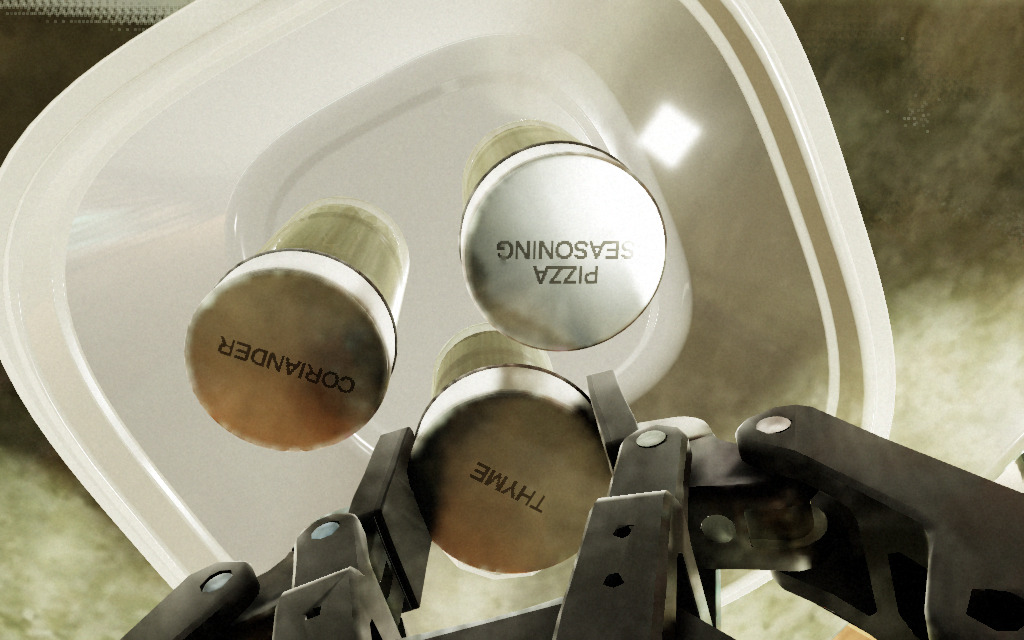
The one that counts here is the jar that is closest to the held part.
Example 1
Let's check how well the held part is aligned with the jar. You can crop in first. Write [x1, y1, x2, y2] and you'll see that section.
[250, 110, 780, 640]
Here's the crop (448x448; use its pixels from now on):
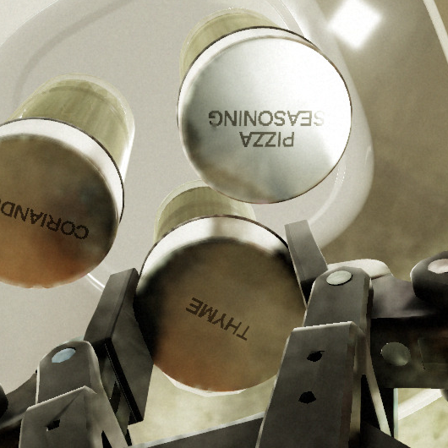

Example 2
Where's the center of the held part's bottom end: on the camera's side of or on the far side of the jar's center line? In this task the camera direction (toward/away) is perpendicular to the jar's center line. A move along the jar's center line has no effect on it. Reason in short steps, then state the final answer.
Leading end at (221, 291), jar at (217, 344)
Gap along the axis ≈ 5.3 mm
Pushed straight on, it lands at (219, 281)
Its miss has a component of 62.2 px towards the camera
Scale that way ≈ 3.03 px/mm
Offset = 62.2 / 3.03 = 20.5 mm
Final answer: camera's side

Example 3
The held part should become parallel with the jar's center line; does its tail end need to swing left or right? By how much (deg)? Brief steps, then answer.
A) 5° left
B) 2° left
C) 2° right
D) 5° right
Leading end at (221, 291)
10 mm back along its center line: (220, 310)
If it were straight, that would be at (224, 312)
The difference has a component of 3.4 px left
At about 3.95 px/mm, that's 3.4 / 3.95 = 0.9 mm
Its tail end leans asin(0.9 / 10) = 5° that way, so its leading end points right
Final answer: D

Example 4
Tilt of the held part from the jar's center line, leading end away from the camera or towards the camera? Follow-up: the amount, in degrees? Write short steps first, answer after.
If it were straight, the held part would be seen about 31° from end-on
It's seen about 28° from end-on
Its tail end leans 31 - 28 = 3° towards the camera, so its leading end points away from the camera
Final answer: away, 3°

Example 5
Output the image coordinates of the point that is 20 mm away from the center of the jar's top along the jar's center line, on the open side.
(222, 391)

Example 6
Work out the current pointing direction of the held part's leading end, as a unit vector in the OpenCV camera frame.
[0.02, -0.29, 0.96]
